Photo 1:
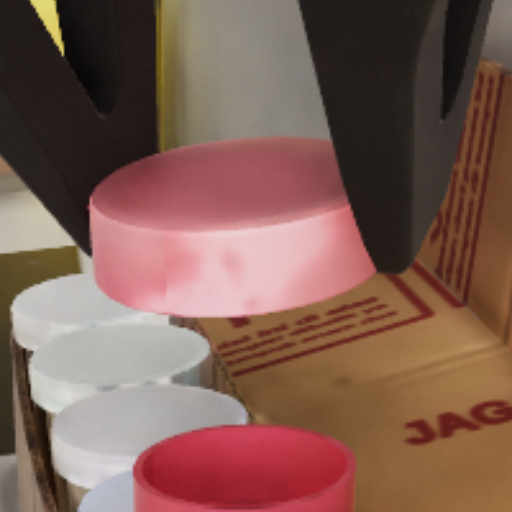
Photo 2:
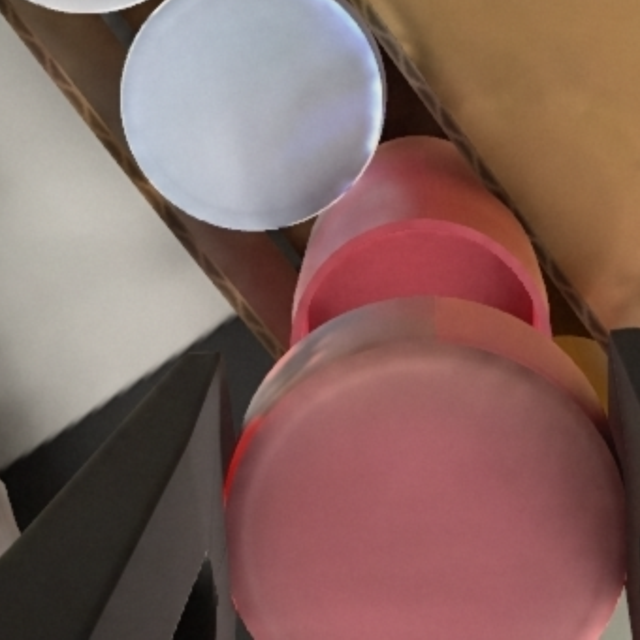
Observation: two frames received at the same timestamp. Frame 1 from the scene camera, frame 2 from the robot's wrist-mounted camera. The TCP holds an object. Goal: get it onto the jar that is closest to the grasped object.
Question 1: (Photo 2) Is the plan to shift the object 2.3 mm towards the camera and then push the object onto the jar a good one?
No. Swing the object's back end 3° towards the camera, pivoting on its leading end. Then make that move, and slide it straight on.
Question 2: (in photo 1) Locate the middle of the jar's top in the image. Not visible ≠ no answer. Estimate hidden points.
(243, 464)
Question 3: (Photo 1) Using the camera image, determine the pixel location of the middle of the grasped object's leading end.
(237, 263)
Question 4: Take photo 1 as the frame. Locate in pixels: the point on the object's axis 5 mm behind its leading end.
(237, 217)
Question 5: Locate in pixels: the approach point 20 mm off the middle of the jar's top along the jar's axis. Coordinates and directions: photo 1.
(245, 292)
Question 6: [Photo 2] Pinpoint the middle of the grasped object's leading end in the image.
(425, 480)
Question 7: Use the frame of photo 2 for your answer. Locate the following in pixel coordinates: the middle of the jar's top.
(421, 348)
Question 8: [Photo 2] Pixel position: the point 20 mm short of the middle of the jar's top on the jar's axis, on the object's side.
(423, 432)
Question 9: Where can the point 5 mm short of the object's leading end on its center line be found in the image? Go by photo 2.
(426, 512)
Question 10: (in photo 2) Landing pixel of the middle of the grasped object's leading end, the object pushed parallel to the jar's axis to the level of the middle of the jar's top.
(422, 372)
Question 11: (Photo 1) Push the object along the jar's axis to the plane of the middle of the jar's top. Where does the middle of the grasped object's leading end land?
(235, 472)
